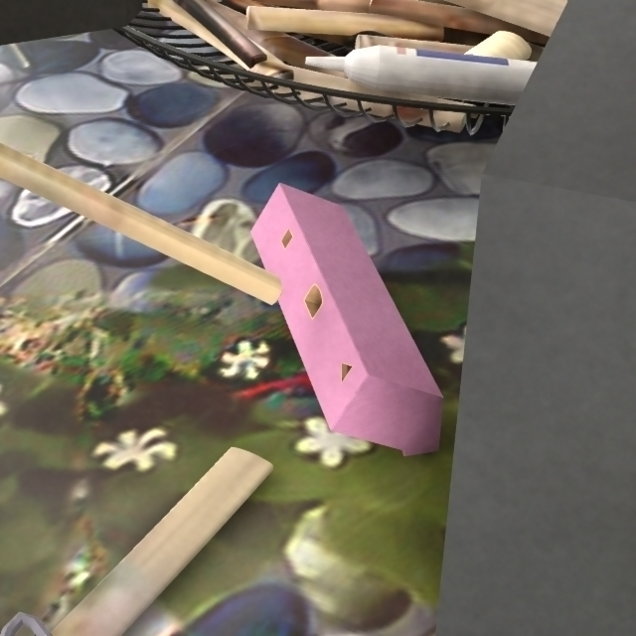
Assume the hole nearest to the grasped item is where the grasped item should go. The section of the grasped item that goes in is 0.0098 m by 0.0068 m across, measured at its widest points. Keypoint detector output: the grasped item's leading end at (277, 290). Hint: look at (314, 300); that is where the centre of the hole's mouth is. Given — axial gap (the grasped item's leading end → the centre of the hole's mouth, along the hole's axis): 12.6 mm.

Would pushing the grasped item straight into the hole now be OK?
Not yet. Swing the grasped item's back end 7 degrees down in the image and 3 degrees toward the camera, pivoting on its leading end. Shift the grasped item 0.6 mm up in the image and 2.1 mm toward the camera. Then push it straight in.
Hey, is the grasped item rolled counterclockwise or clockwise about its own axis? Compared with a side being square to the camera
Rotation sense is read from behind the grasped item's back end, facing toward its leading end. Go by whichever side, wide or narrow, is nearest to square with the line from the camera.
Clockwise
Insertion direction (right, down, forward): [0.83, 0.27, 0.48]
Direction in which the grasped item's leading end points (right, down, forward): [0.81, 0.38, 0.44]
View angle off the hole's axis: 61 degrees
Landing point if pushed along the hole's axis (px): (310, 301)
